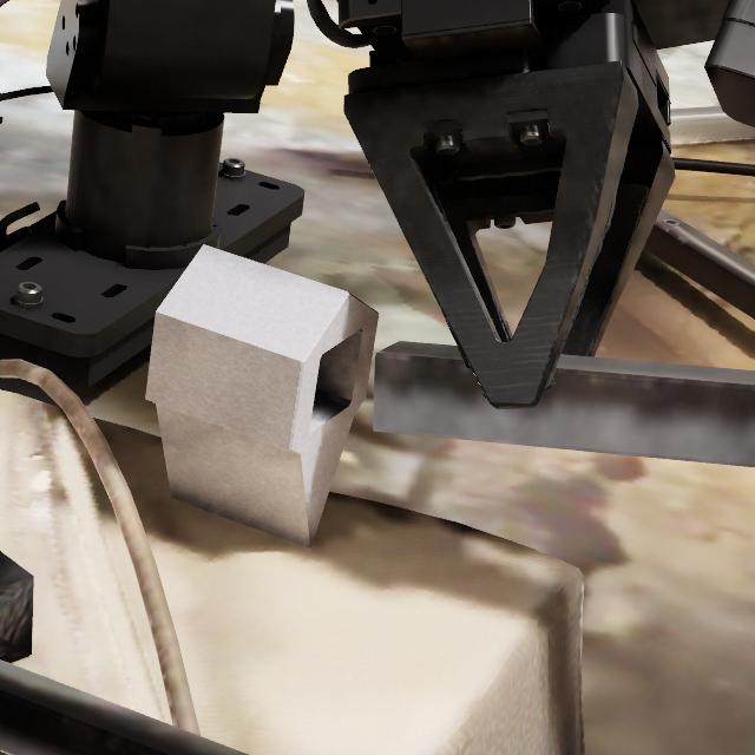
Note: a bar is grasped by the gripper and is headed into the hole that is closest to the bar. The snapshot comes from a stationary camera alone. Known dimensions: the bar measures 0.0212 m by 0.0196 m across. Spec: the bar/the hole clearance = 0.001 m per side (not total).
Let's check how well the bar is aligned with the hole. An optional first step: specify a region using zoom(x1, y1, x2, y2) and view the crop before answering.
zoom(260, 270, 680, 690)
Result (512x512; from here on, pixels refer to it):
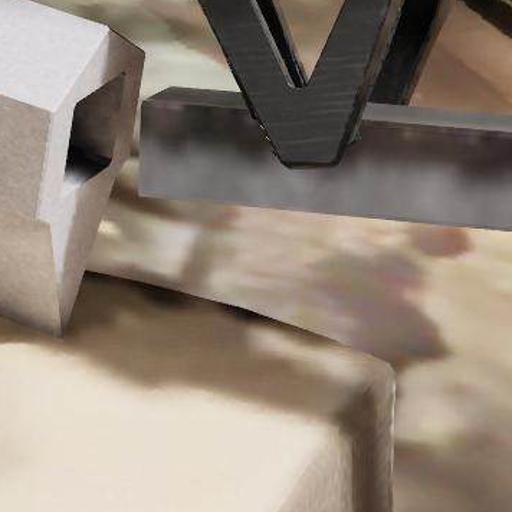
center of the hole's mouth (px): (93, 134)

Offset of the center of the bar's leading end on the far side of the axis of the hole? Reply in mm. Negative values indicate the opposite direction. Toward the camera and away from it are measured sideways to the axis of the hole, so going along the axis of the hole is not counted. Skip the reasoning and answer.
+4.3

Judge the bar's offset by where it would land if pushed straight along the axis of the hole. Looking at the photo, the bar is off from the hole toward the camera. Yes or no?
No

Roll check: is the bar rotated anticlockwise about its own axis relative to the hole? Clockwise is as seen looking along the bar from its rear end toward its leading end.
no

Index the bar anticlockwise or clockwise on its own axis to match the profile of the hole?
anticlockwise
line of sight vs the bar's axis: 73°

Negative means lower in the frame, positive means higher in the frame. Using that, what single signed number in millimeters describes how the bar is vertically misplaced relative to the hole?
+3.0 mm

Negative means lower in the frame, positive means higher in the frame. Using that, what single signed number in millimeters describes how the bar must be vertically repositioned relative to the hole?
-3.0 mm
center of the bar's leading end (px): (155, 140)
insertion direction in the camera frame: [-0.89, -0.30, 0.35]
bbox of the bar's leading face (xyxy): [137, 85, 172, 197]

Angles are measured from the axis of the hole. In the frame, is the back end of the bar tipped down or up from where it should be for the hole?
up

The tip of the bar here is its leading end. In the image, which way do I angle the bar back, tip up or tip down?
Tip up

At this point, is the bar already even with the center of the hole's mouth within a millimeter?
no
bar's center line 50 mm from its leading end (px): (395, 162)
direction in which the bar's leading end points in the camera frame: [-0.95, -0.08, 0.30]

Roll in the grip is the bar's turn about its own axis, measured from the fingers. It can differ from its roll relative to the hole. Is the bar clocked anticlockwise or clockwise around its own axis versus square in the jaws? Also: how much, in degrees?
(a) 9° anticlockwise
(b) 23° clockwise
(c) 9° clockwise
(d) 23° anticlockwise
d

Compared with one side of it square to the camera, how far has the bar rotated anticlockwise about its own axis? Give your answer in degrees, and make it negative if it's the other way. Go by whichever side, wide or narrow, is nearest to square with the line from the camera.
+11

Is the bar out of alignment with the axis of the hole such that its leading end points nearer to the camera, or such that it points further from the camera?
nearer
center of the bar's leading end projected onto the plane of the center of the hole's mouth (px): (105, 123)
